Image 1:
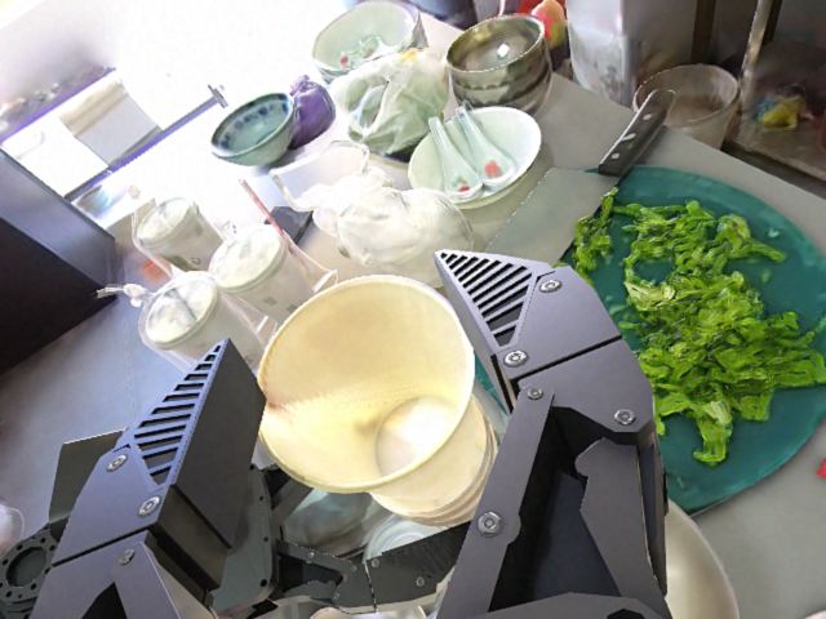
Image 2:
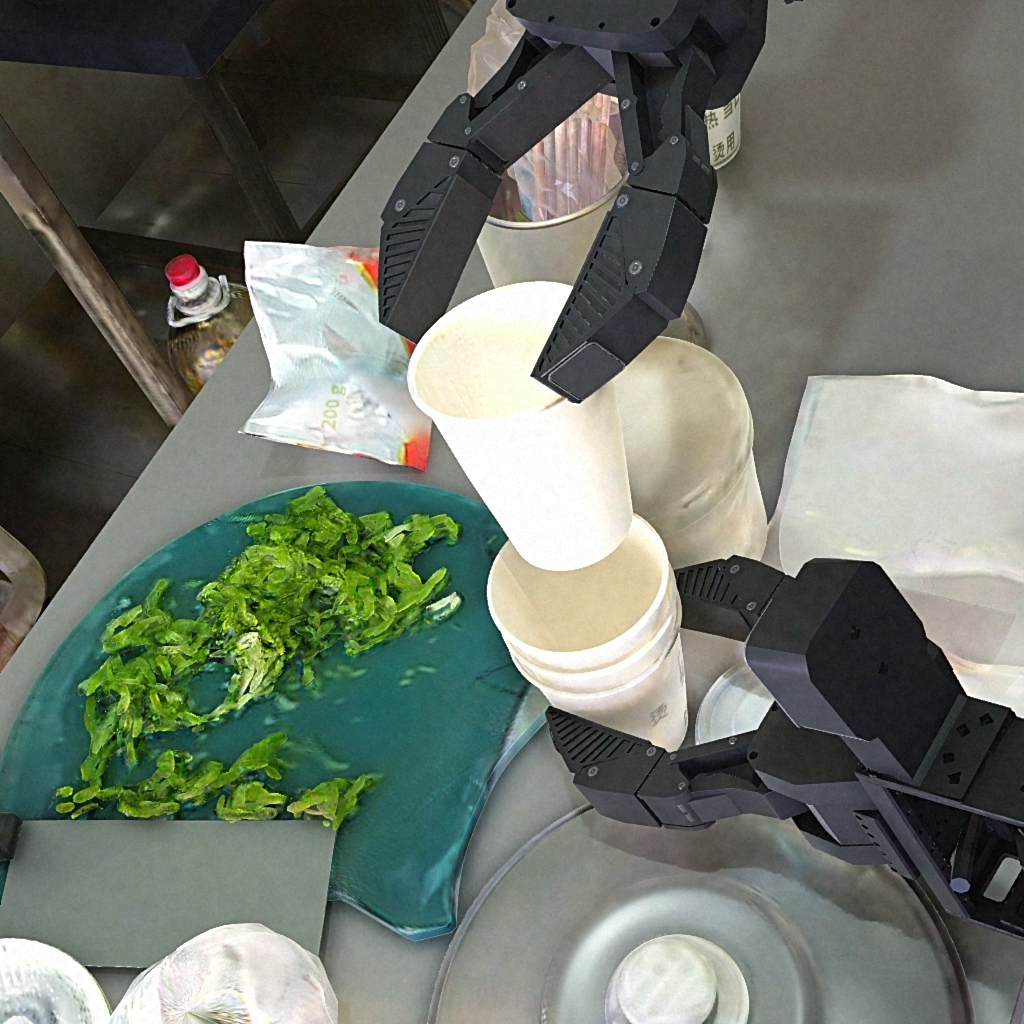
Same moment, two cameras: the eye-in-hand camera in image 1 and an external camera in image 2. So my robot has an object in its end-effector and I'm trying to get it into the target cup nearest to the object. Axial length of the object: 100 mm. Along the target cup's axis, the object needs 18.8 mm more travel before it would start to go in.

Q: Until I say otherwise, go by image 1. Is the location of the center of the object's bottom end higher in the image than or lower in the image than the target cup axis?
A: lower
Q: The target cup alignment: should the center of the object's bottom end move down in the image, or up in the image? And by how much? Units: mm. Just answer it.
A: 10.7 mm up
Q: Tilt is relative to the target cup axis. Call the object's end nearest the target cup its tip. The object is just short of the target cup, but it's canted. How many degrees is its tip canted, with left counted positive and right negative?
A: +6°
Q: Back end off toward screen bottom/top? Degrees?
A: Toward screen bottom, 3°
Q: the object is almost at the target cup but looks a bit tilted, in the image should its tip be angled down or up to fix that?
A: its tip should be angled down.
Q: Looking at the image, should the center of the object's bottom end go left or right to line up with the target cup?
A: left
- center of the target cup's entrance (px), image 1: (420, 440)
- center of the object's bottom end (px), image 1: (425, 447)
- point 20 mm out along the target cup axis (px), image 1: (407, 428)
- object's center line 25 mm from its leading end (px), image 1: (412, 433)
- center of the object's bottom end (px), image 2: (573, 524)
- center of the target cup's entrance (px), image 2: (576, 576)
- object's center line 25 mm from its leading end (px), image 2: (557, 483)
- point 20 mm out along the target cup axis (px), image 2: (564, 550)
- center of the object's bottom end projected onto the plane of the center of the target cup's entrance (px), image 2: (583, 549)
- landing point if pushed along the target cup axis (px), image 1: (436, 457)
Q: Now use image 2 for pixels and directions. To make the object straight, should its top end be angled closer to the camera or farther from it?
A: It should be angled closer to the camera.
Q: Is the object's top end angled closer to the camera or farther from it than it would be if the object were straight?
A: It's angled farther from the camera.
